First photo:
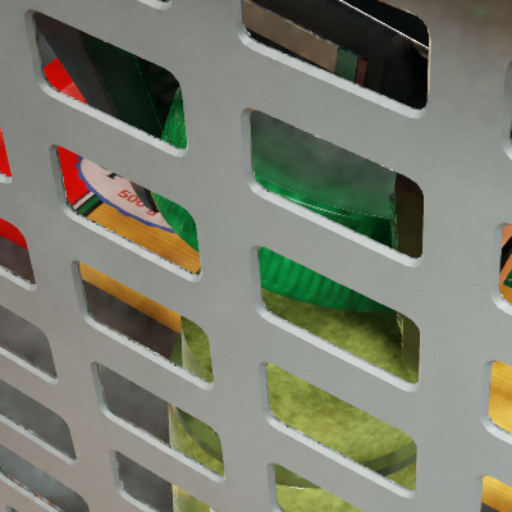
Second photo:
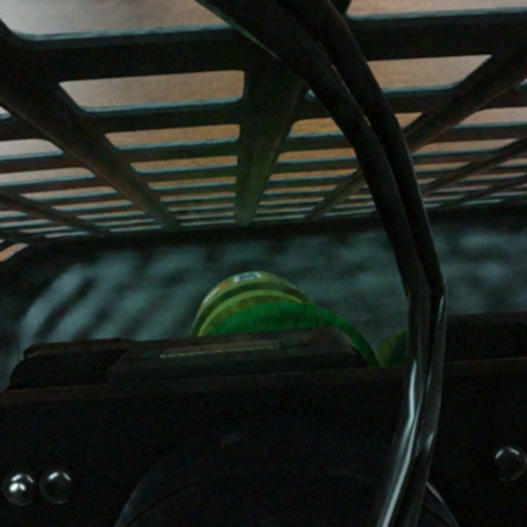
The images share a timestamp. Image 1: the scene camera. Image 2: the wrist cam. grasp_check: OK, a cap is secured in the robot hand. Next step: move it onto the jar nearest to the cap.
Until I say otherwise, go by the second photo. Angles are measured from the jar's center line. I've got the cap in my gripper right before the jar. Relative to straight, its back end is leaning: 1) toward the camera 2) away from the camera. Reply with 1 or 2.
2

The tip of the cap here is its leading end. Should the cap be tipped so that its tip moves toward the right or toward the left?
Its tip should move toward the left.

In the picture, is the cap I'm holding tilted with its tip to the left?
No

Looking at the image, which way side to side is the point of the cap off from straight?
Right

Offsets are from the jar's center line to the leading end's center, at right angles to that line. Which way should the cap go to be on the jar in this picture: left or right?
left
